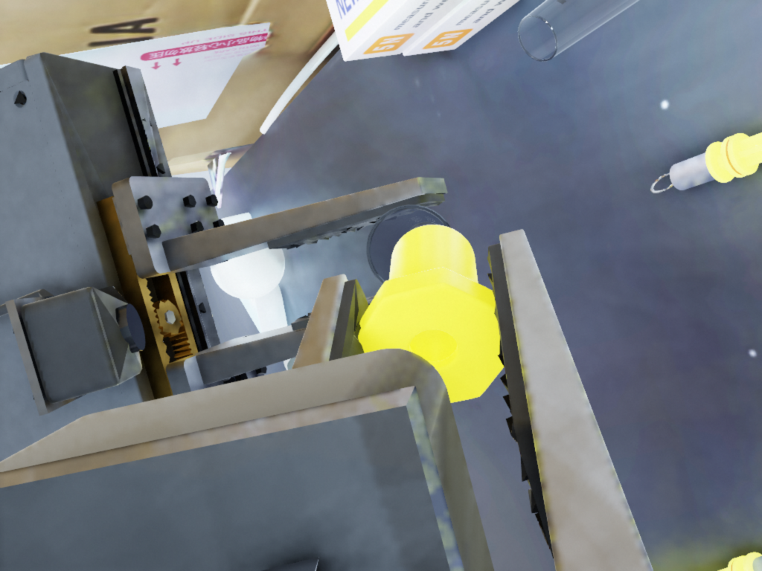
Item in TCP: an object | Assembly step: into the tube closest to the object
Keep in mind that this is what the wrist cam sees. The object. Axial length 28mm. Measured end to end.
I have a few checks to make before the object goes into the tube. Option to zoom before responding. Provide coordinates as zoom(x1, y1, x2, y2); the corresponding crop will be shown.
zoom(300, 120, 540, 360)
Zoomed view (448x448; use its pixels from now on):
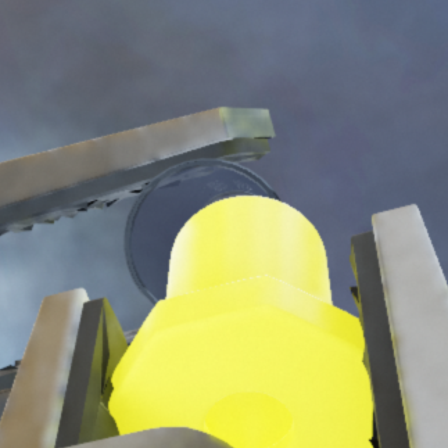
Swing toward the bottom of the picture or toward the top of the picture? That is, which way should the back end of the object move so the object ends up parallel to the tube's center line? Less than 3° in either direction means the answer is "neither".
up
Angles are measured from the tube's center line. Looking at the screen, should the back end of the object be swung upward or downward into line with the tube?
upward
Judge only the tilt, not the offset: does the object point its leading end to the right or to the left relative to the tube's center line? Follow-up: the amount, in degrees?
1° left
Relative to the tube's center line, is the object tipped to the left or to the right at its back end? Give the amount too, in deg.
1° right
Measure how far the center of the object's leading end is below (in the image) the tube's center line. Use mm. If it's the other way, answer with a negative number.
1.9
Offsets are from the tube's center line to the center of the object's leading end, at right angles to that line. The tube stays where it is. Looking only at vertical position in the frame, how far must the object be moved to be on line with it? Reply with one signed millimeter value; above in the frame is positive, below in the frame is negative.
+1.9 mm
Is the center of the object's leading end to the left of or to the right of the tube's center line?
right
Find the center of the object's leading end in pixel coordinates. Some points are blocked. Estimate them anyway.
(248, 263)
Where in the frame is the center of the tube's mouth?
(207, 243)
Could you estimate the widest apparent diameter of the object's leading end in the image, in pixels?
155
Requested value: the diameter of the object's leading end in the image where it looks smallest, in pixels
134
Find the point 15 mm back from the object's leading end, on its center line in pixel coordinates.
(248, 343)
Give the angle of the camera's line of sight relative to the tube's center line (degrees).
3
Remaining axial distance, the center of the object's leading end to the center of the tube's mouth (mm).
Can't tell exactly from nearly end-on: probably 0 to 15 mm. A side view would settle it.
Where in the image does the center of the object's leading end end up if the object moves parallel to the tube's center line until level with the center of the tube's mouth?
(249, 260)
